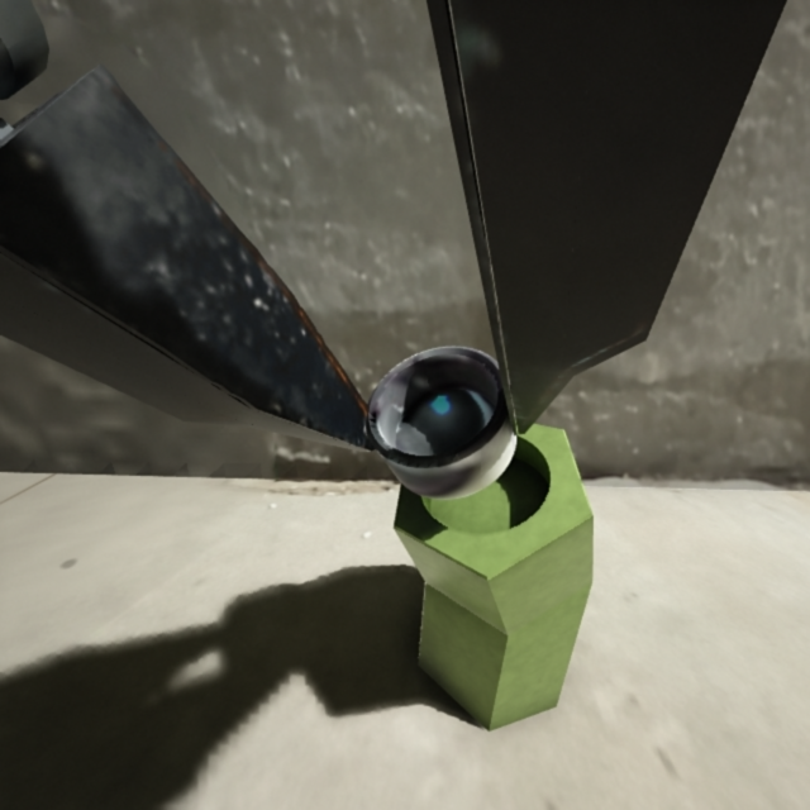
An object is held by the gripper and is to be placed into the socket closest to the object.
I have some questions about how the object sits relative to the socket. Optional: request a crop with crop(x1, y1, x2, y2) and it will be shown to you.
crop(370, 310, 700, 640)
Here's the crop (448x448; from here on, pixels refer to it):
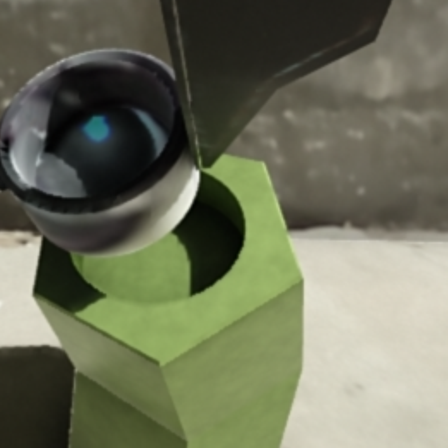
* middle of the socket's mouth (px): (151, 224)
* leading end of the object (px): (108, 175)
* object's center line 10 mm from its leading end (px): (93, 142)
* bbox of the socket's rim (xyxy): [68, 164, 245, 303]
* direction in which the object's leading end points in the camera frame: [0.33, 0.59, 0.73]
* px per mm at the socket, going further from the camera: 4.5
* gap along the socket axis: 10.8 mm
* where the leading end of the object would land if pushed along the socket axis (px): (122, 217)
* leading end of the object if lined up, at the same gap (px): (139, 181)
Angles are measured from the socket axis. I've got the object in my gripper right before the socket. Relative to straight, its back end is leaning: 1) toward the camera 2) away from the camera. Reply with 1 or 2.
1
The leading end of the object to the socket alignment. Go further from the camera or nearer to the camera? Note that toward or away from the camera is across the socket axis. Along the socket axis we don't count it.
nearer
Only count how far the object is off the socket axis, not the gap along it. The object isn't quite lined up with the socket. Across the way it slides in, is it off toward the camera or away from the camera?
away
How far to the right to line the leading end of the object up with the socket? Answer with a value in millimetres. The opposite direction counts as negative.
4.6
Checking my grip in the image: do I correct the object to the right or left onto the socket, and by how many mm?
Right, 4.6 mm
